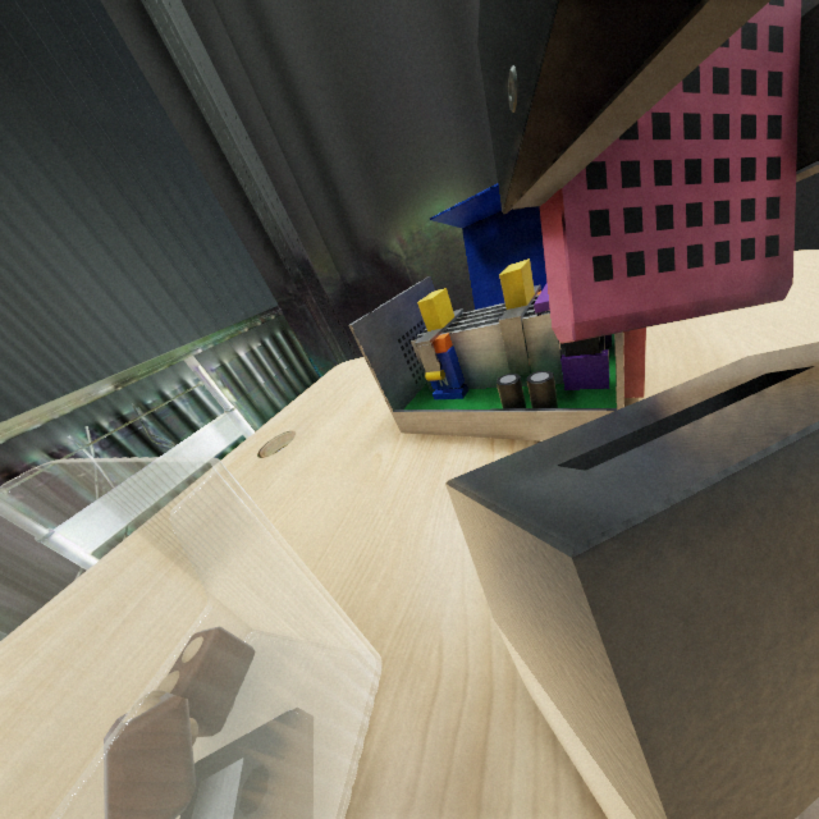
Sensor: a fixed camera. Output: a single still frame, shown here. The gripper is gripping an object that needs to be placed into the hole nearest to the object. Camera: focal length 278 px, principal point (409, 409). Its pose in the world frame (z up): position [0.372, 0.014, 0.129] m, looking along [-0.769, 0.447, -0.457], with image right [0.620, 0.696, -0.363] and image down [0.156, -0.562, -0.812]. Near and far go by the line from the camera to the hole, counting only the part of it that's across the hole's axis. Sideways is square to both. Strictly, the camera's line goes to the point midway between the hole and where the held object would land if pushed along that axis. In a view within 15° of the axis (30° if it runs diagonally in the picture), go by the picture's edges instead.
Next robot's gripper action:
Swing the object's back end 14° left, pivoting on its leading end. Move the object 3.4 mm left and 3.4 mm to the near side. Then guide it straight in.

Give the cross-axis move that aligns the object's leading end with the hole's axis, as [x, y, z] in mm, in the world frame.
[-2.5, -4.1, 0.4]

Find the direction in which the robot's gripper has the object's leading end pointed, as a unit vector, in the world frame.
[0.15, -0.35, -0.93]

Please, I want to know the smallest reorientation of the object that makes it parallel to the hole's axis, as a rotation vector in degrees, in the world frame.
[1, -13, 5]

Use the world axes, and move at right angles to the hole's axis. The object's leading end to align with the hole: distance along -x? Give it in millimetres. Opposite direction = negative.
2.5

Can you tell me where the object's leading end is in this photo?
(680, 320)

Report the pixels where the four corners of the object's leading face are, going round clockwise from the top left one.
(557, 344), (759, 304), (788, 299), (575, 341)

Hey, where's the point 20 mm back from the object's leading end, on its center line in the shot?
(677, 210)

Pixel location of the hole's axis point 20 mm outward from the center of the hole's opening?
(654, 318)

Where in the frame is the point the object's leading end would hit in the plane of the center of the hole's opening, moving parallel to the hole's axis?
(713, 405)
